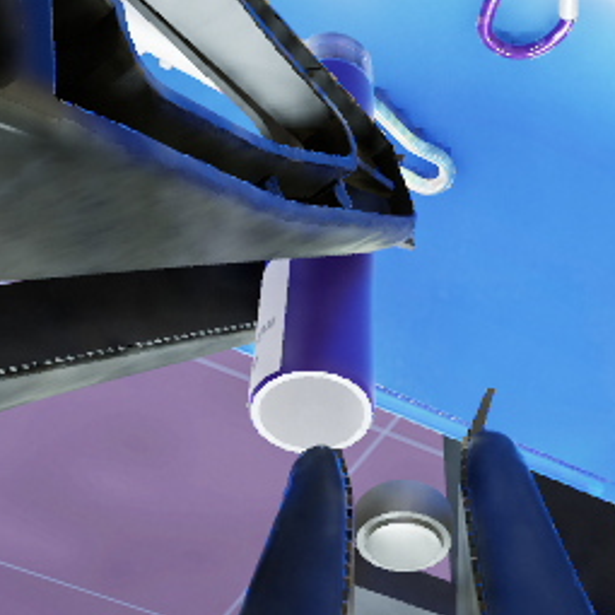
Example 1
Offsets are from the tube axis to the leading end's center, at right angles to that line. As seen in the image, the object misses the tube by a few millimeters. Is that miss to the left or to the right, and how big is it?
To the right, 8.9 mm
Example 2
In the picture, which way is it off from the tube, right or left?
right
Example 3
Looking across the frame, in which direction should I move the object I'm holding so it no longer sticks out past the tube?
To the left.
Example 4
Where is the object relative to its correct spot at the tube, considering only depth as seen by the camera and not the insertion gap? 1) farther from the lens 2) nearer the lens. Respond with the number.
2
